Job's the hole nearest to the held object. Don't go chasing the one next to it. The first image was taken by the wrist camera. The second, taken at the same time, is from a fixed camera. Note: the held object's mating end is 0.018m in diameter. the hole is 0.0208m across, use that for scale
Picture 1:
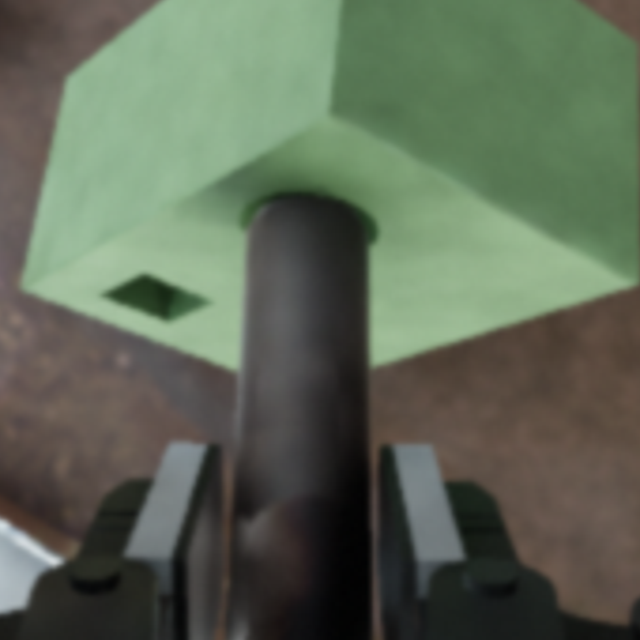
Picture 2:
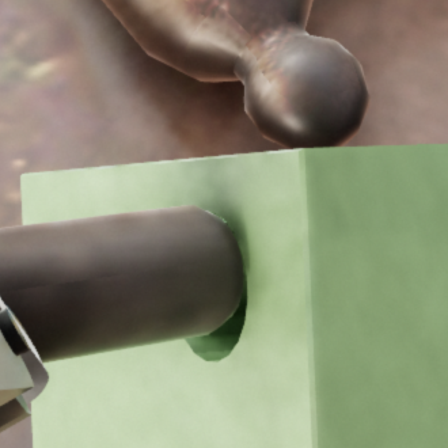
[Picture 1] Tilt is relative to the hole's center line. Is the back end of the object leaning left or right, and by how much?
Right, 4.8°

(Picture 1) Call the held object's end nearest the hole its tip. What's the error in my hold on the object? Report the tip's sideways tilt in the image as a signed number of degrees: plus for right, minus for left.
-4.8°

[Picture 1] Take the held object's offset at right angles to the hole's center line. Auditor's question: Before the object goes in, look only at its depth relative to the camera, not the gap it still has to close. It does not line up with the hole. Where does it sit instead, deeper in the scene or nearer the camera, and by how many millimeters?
Nearer the camera, 4.2 mm
